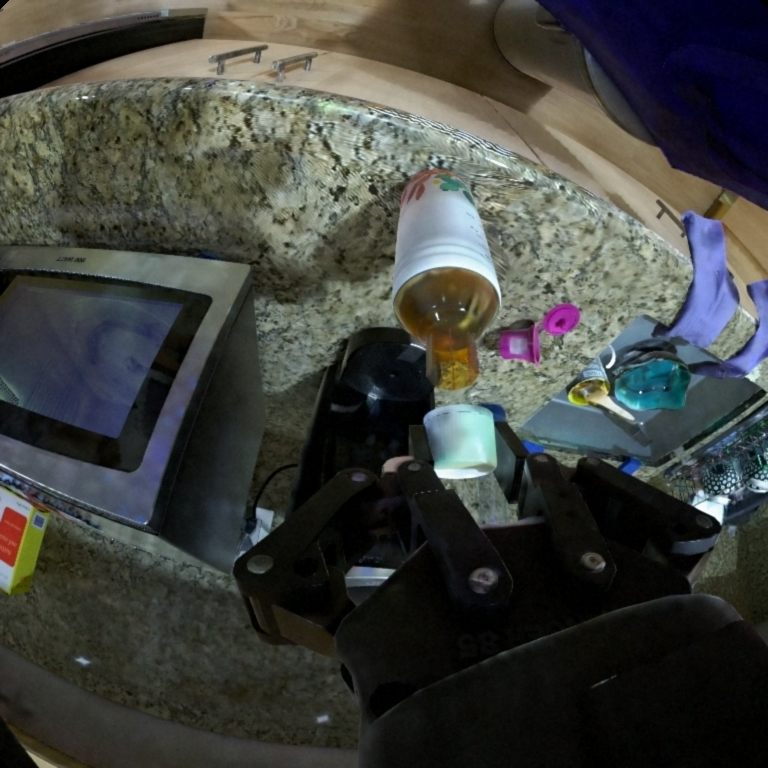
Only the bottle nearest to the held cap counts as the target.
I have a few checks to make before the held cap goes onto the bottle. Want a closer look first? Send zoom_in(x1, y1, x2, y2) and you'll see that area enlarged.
zoom_in(330, 320, 540, 530)
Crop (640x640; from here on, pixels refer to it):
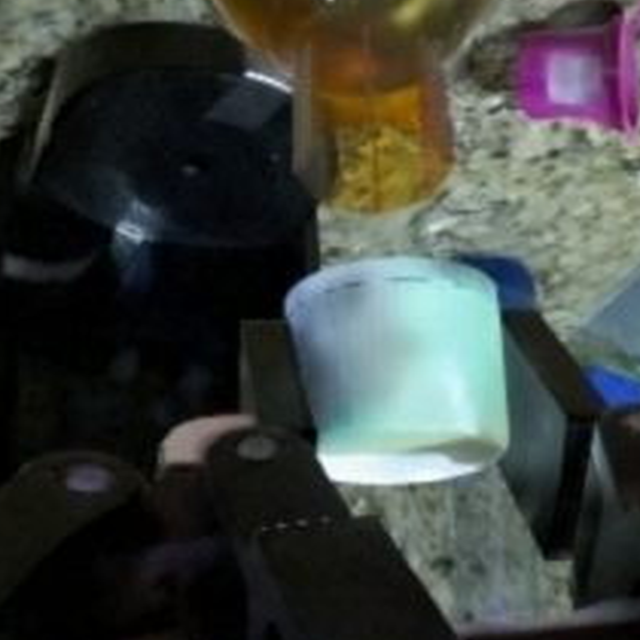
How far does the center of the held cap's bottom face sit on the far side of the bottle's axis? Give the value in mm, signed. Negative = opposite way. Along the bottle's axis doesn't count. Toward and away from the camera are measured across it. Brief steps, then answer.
Leading end at [390, 300], bottle at [374, 169]
Gap along the axis ≈ 27.5 mm
Pushed straight on, it lands at [382, 154]
Its miss has a component of 14.2 px toward the camera
Scale that way ≈ 3.74 px/mm
Offset = 14.2 / 3.74 = 3.8 mm
=> -3.8
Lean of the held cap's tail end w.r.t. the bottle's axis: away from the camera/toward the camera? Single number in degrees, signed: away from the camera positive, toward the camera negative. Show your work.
Leading end at [390, 300]
20 mm back along its center line: [395, 429]
If it were straight, that would be at [395, 422]
The difference has a component of 7.9 px away from the camera
At about 2.91 px/mm, that's 7.9 / 2.91 = 2.7 mm
Its tail end leans asin(2.7 / 20) = 8° that way, so its leading end points toward the camera
=> 8
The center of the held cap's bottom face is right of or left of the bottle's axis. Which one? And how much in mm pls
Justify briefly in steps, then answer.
Leading end at [390, 300], bottle at [374, 169]
Gap along the axis ≈ 27.5 mm
Pushed straight on, it lands at [382, 154]
Its miss has a component of 9.1 px right
Scale that way ≈ 6.06 px/mm
Offset = 9.1 / 6.06 = 1.5 mm
=> right, 1.5 mm
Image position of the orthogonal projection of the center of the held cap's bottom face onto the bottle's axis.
[381, 313]
